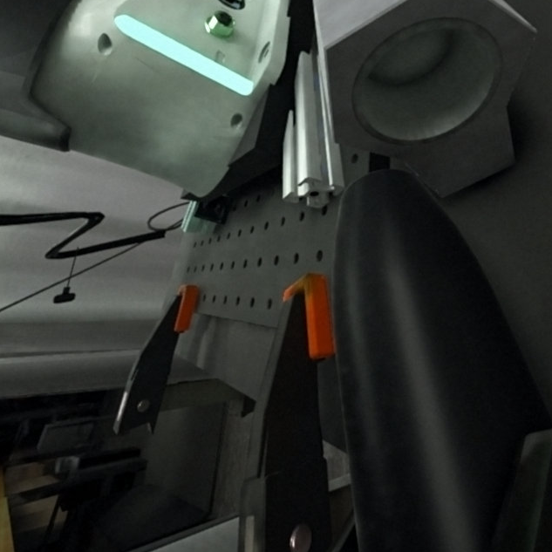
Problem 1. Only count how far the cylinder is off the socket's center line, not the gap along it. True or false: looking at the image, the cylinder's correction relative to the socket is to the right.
True
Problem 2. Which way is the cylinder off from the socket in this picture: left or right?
left
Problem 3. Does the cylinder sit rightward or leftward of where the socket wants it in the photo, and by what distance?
Leftward, 23.3 mm
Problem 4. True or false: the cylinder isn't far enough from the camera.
False
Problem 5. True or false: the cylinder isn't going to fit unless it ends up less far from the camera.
True
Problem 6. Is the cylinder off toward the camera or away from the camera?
away from the camera
